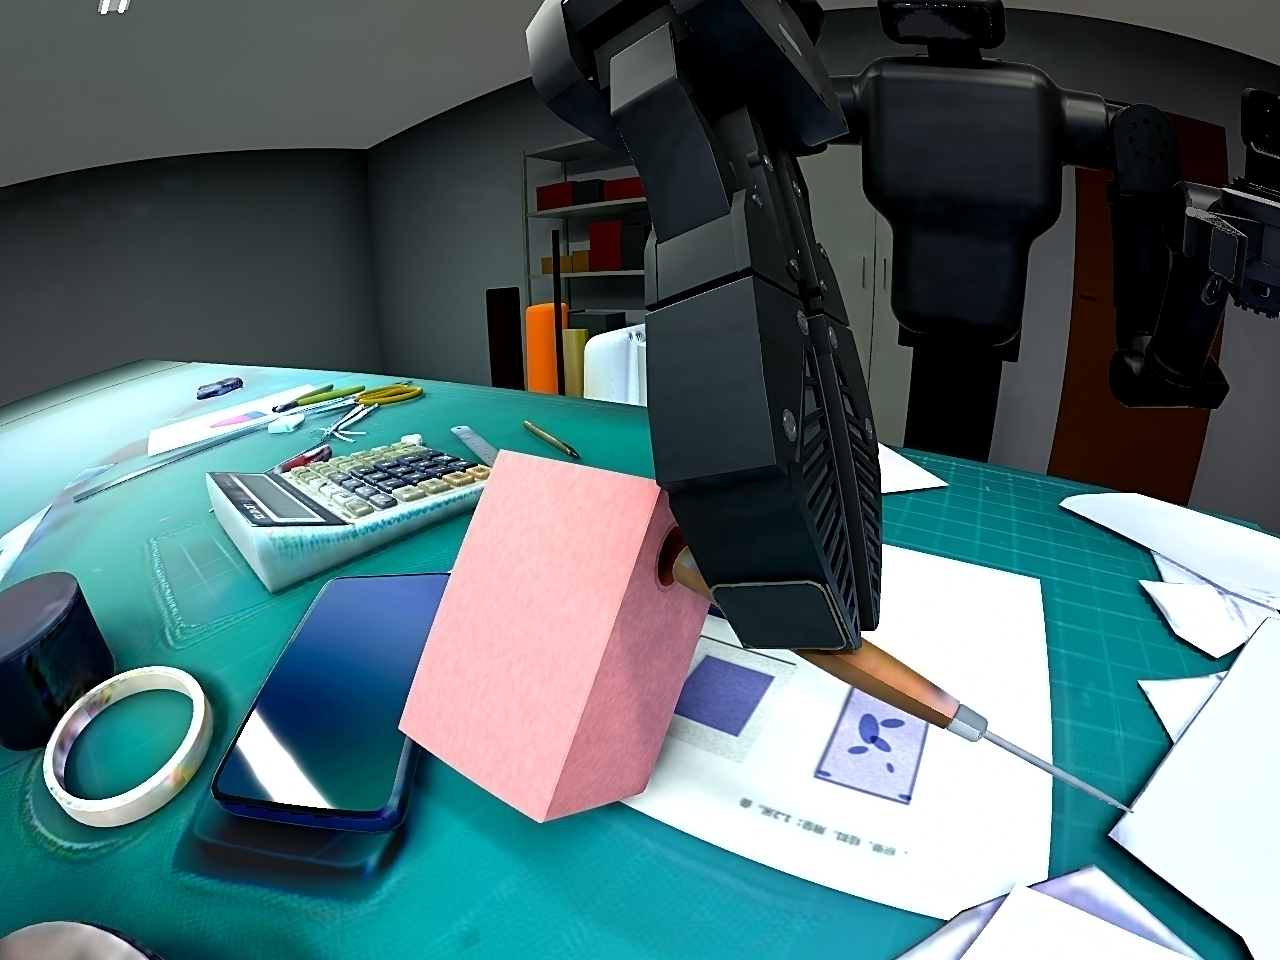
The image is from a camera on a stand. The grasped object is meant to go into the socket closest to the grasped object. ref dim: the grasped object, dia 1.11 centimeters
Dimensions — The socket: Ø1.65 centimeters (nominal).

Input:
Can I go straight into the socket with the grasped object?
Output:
No. Tilt the grasped object's tail end 15° up in the image and 3° away from the camera, pivoting on its leading end. Then slide it straight in.
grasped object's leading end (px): (683,560)
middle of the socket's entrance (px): (673,555)
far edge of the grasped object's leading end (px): (692,562)
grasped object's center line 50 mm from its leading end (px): (852,660)
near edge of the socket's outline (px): (660,552)
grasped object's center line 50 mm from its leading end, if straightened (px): (874,608)
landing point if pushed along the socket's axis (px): (672,557)
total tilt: 15°
